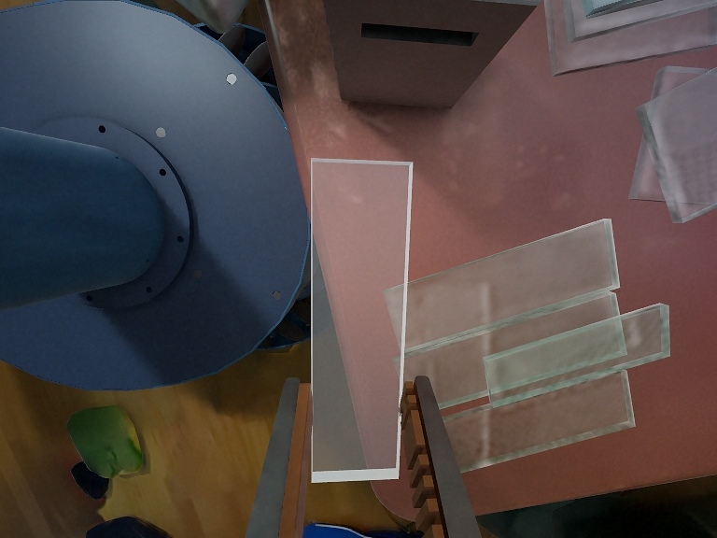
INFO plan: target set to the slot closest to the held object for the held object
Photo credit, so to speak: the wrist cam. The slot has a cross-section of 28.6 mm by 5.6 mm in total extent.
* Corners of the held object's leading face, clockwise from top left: (310, 157), (413, 162), (409, 165), (312, 161)
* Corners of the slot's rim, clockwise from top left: (360, 22), (479, 32), (470, 46), (360, 37)
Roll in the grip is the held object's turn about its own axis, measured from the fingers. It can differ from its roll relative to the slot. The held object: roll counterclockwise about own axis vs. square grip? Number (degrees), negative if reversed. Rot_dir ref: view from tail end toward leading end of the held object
-1
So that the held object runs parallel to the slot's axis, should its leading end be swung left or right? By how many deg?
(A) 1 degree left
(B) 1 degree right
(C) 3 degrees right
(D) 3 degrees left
C
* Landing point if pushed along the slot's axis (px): (372, 32)
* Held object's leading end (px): (362, 161)
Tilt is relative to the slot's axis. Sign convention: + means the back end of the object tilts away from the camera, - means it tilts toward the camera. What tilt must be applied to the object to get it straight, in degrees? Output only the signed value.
+3
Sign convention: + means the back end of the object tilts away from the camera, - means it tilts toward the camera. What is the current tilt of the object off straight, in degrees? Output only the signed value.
-3
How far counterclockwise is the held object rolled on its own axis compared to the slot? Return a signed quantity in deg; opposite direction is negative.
-5
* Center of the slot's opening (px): (417, 35)
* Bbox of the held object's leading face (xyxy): [310, 157, 413, 165]
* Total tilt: 4 degrees
